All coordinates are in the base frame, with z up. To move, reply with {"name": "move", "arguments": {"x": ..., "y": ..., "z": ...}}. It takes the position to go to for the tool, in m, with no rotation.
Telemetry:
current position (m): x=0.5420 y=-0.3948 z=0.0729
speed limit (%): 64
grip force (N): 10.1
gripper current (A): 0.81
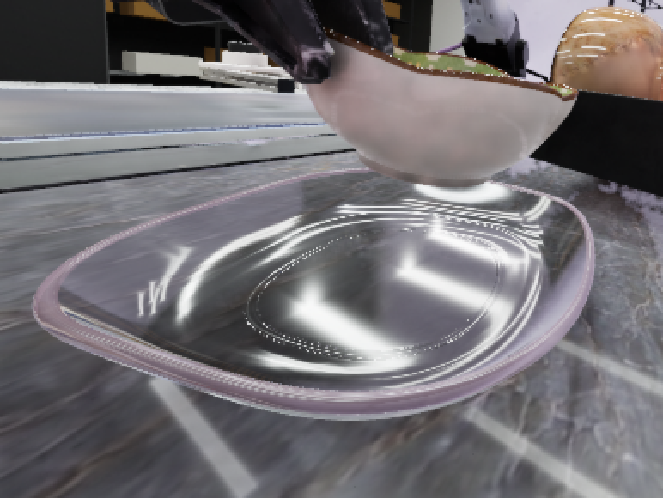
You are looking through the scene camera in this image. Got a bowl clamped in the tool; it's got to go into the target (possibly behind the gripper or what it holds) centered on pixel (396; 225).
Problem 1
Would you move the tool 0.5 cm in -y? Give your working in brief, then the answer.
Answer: Now at x=0.5420 y=-0.3948 z=0.0729
Move by x=0.0000 y=-0.0050 z=0.0000
x: 0.5420 + 0.0000 = 0.5420
y: -0.3948 - 0.0050 = -0.3998
z: 0.0729 + 0.0000 = 0.0729
=> {"name": "move", "arguments": {"x": 0.5420, "y": -0.3998, "z": 0.0729}}
